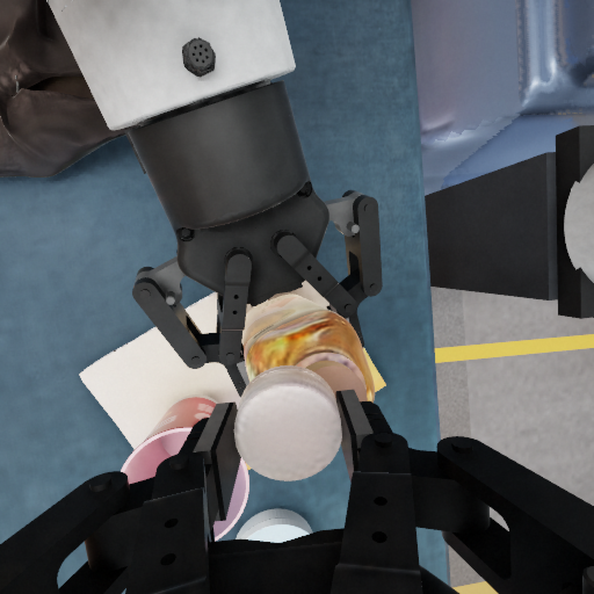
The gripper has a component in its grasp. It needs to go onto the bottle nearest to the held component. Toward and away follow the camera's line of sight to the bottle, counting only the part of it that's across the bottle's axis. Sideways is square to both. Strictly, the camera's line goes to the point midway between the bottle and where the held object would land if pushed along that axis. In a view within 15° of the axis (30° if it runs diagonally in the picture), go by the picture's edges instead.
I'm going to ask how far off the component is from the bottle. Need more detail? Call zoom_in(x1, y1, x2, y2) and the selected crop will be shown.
zoom_in(170, 300, 430, 560)
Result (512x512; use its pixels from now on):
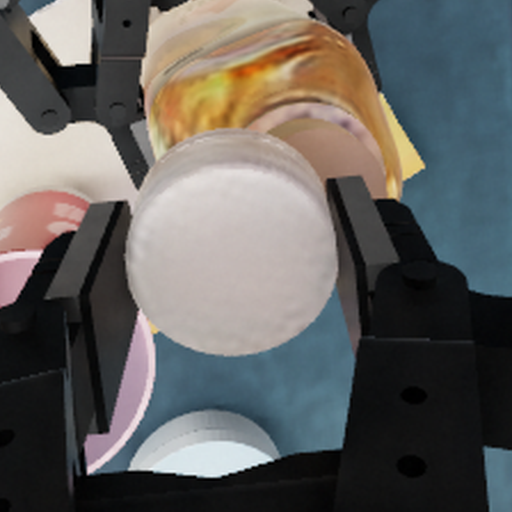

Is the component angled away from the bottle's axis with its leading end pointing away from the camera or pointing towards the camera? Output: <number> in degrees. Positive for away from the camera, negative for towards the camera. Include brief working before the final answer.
Leading end at (232, 217)
10 mm back along its center line: (232, 244)
If it were straight, that would be at (239, 237)
The difference has a component of 3.7 px away from the camera
At about 5.06 px/mm, that's 3.7 / 5.06 = 0.7 mm
Its rear end leans asin(0.7 / 10) = 4° that way, so its leading end points towards the camera
=> -4

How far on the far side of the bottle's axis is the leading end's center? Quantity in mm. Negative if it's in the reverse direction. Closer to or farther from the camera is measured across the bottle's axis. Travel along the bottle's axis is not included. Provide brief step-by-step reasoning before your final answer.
Leading end at (232, 217), bottle at (316, 204)
Gap along the axis ≈ 5.5 mm
Pushed straight on, it lands at (228, 207)
Its miss has a component of 39.6 px towards the camera
Scale that way ≈ 4.55 px/mm
Offset = 39.6 / 4.55 = 8.7 mm
=> -8.7

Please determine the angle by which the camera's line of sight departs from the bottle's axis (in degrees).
24

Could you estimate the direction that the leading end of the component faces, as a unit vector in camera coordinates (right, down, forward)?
[-0.02, -0.23, 0.97]

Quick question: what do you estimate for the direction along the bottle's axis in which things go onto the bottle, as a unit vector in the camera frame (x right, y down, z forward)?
[-0.15, -0.09, 0.98]

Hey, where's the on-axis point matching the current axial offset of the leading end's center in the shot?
(323, 214)
